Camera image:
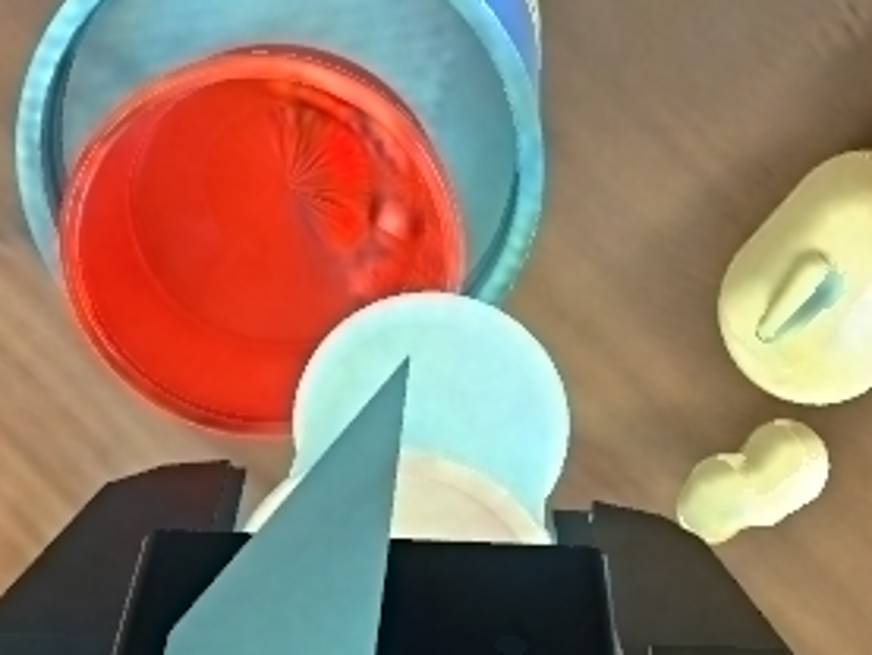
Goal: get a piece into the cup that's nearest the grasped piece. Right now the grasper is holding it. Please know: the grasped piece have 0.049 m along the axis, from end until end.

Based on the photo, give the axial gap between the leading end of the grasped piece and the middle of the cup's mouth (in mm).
25.8 mm

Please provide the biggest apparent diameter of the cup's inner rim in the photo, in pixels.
369 px

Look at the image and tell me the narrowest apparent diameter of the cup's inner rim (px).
341 px

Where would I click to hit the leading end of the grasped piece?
[432, 421]

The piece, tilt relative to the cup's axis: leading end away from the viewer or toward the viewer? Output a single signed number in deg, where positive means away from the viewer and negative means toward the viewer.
4.2

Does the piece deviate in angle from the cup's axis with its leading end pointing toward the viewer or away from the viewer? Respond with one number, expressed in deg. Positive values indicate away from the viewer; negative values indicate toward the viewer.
4.2

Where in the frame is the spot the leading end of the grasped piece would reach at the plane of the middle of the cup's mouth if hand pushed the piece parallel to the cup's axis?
[442, 333]

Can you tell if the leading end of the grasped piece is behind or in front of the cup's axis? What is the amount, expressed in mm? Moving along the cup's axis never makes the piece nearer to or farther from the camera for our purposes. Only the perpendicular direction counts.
Behind, 4.2 mm

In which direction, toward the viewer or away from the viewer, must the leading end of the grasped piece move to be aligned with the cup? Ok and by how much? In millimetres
Toward, 4.2 mm
